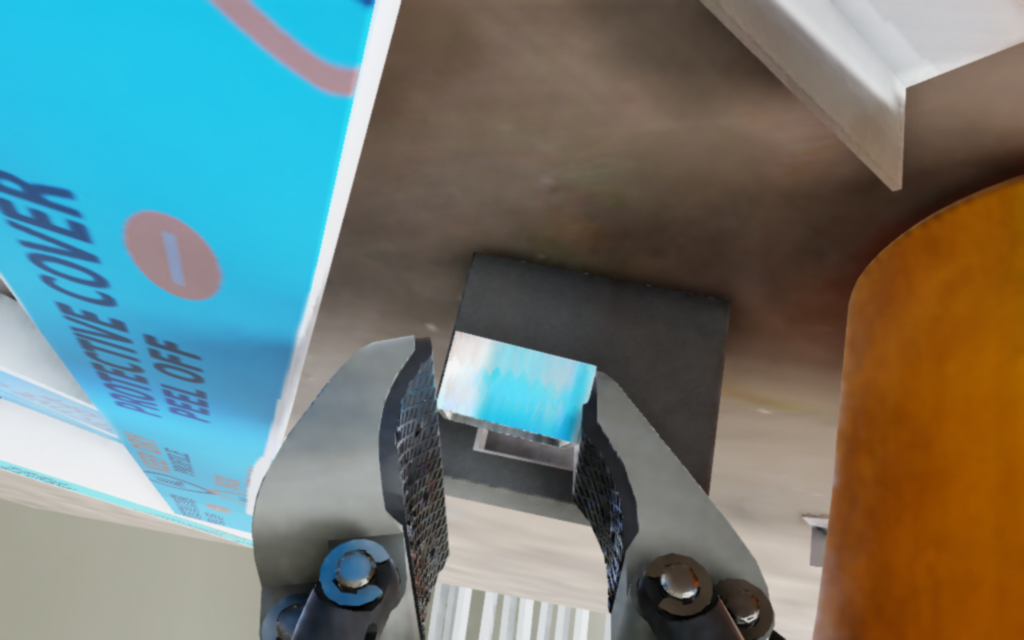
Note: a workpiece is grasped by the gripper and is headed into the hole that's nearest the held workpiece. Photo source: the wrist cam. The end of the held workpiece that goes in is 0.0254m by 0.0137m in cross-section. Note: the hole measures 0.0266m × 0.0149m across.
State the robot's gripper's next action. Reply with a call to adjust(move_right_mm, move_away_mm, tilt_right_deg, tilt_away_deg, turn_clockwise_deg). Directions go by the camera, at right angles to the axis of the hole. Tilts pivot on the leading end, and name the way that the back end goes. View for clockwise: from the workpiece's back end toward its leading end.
adjust(7.2, -0.2, -2, 12, -2)
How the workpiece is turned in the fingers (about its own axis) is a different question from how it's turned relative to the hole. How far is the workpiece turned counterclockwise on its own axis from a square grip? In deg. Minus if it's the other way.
-15.9
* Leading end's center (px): (512, 400)
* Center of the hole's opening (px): (544, 428)
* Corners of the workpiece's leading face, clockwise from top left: (461, 353), (580, 383), (565, 449), (443, 418)
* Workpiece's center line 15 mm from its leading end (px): (513, 393)
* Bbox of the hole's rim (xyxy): [478, 385, 609, 473]
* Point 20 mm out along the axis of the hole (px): (548, 401)
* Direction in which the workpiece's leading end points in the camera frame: [-0.01, 0.19, 0.98]
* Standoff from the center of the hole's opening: 17 mm
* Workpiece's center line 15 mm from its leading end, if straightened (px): (513, 376)
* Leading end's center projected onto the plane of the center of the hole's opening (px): (512, 424)
